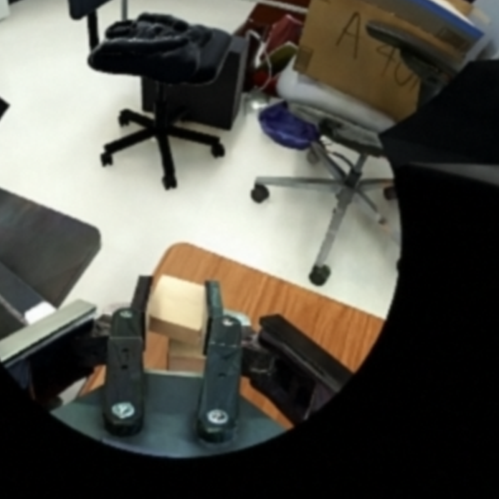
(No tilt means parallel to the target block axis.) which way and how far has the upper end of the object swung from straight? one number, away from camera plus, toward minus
+9.7°
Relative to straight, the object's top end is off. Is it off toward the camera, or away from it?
away
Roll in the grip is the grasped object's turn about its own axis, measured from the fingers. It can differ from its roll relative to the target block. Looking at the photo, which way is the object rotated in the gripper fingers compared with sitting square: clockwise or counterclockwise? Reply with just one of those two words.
clockwise
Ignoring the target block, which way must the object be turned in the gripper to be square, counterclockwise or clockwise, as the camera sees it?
It must be turned counterclockwise in the gripper.
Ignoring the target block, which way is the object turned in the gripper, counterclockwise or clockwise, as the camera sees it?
It's turned clockwise in the gripper.
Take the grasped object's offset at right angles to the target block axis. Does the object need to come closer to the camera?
Yes.
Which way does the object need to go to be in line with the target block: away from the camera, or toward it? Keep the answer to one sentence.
It needs to go toward the camera.
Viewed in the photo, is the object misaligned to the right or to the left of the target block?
Left
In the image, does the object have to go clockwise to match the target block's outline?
No.
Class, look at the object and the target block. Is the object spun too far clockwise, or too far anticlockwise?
clockwise
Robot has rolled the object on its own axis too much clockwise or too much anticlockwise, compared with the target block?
clockwise
